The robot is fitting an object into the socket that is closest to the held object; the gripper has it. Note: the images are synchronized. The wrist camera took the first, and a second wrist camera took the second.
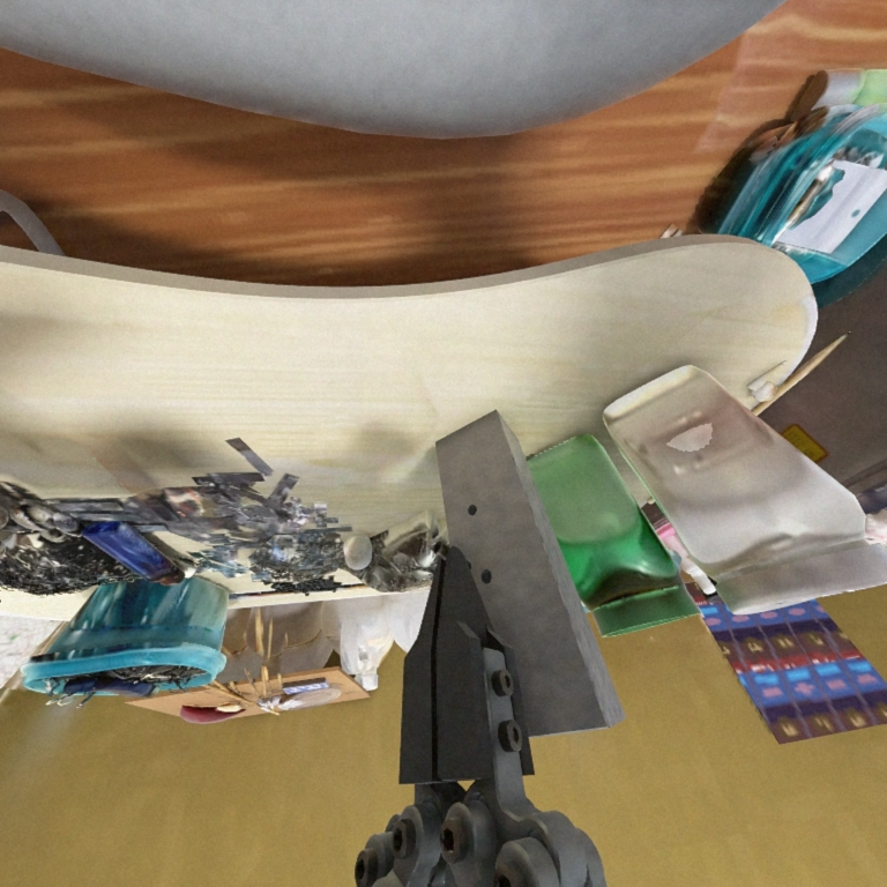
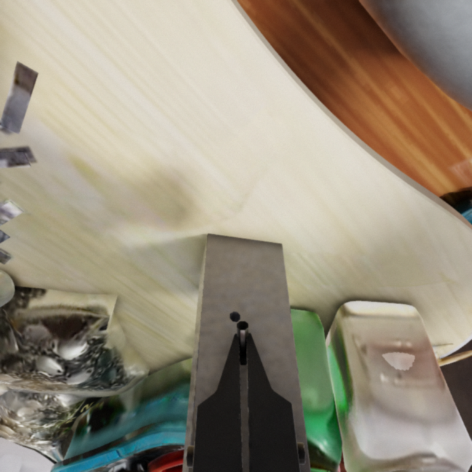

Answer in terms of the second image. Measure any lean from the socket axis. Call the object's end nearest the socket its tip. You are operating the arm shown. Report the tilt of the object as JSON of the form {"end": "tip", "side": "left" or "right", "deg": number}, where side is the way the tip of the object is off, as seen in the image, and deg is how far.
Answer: {"end": "tip", "side": "right", "deg": 16}
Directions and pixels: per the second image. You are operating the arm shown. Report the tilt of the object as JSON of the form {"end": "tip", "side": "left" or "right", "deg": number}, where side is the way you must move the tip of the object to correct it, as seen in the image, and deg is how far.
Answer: {"end": "tip", "side": "left", "deg": 16}
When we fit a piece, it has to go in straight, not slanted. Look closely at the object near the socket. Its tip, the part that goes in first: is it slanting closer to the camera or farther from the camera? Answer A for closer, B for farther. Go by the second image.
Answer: A
